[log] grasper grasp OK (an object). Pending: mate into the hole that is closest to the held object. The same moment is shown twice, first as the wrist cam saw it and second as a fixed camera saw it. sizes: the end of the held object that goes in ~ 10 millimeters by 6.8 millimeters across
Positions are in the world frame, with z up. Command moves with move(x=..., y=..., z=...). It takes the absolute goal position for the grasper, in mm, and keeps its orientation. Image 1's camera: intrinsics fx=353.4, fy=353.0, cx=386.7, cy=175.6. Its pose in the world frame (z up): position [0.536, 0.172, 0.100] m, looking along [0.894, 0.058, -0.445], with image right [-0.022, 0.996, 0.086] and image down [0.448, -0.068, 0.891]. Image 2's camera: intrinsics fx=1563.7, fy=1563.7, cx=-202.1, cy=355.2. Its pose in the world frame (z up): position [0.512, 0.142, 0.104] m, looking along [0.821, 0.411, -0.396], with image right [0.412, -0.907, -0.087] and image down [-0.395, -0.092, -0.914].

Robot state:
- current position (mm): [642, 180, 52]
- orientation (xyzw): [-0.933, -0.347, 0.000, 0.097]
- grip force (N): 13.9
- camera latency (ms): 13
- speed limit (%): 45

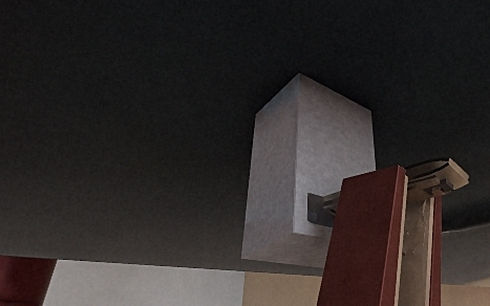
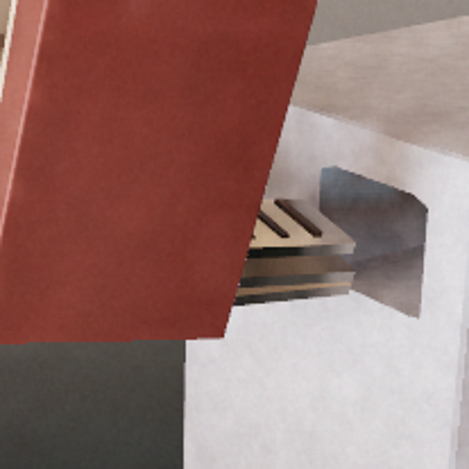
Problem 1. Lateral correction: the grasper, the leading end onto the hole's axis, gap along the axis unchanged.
move(x=642, y=180, z=52)
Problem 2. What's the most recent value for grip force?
13.9 N
